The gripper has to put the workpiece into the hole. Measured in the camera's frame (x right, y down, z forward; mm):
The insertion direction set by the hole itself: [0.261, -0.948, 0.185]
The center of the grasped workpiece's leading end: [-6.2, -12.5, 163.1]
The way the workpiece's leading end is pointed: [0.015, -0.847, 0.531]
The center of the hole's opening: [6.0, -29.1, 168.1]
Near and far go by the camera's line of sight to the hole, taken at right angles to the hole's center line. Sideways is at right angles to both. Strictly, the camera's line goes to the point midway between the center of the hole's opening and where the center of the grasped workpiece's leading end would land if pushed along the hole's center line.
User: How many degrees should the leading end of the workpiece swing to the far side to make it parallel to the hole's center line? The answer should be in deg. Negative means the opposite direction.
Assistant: -23
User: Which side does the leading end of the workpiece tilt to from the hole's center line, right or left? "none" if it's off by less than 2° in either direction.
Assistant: Left
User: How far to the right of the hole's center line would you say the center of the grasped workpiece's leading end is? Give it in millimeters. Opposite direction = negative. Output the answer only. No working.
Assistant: -7
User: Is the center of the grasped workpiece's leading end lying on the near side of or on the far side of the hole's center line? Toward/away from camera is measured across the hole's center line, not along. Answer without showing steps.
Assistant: Near side
